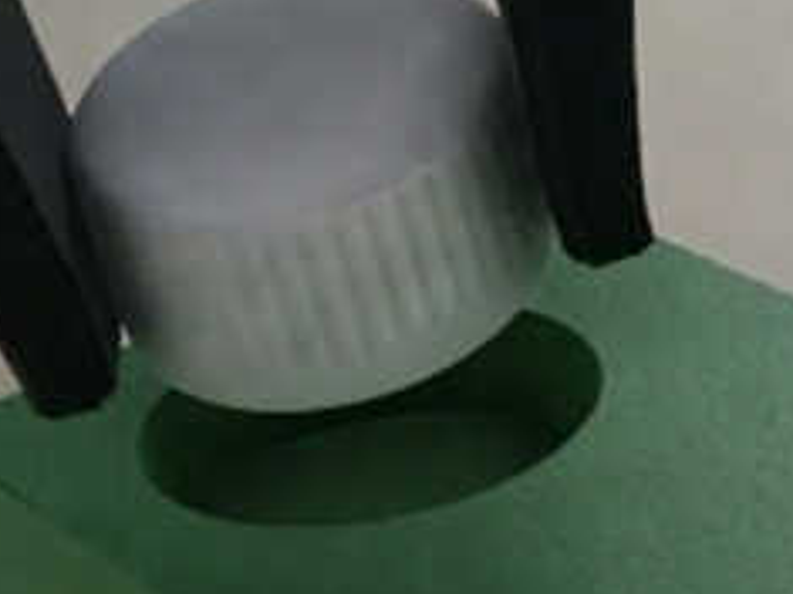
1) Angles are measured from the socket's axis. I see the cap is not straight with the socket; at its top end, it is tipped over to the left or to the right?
It is tipped to the left.

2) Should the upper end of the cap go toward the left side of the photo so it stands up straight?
No

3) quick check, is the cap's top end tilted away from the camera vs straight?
no

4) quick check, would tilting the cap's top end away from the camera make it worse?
no

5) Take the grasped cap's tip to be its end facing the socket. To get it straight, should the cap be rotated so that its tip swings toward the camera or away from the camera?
Toward the camera

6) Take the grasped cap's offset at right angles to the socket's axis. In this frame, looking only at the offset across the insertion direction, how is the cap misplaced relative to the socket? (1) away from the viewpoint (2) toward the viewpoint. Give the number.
1

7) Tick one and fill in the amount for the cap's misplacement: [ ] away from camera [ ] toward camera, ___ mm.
Away from camera, 6.5 mm
